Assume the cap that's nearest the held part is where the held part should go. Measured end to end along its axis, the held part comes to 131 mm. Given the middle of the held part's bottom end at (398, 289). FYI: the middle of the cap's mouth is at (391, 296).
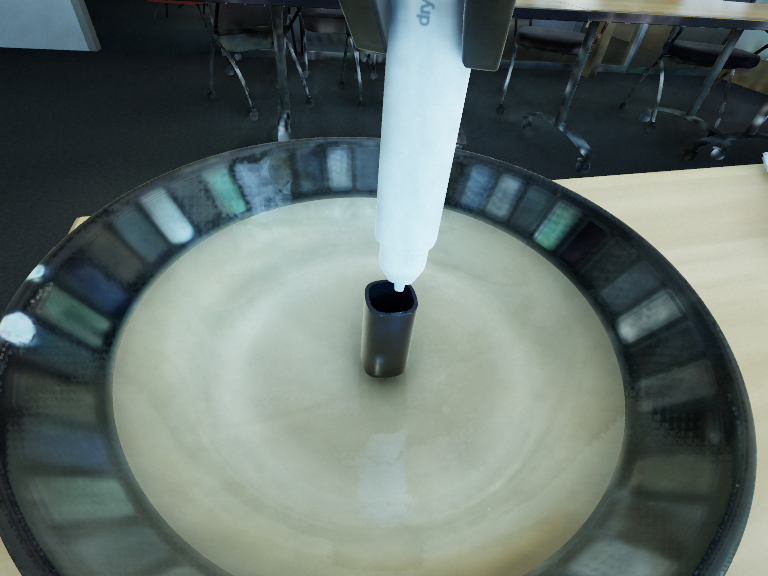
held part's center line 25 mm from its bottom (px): (406, 231)
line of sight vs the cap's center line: 47 degrees
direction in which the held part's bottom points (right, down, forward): [-0.06, 0.69, 0.72]
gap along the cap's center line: 2 mm
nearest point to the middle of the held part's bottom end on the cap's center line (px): (391, 292)
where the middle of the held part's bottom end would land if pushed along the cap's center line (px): (398, 293)
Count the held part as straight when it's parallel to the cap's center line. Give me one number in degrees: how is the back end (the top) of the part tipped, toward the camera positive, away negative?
+4°
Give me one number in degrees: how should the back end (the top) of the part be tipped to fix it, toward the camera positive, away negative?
-4°
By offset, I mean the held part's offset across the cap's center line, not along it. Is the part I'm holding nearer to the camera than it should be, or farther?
It's farther than it should be.
